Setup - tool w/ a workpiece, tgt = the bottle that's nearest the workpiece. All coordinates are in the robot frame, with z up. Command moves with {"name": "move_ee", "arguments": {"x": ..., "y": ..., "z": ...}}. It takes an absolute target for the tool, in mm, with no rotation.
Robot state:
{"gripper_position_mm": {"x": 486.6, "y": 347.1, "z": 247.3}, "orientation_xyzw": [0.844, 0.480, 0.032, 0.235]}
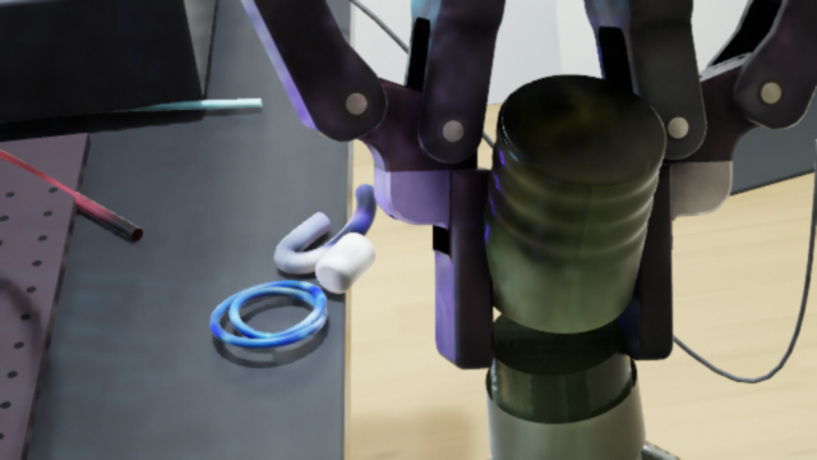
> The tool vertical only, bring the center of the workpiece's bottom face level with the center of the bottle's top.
{"name": "move_ee", "arguments": {"x": 486.6, "y": 347.1, "z": 232.1}}
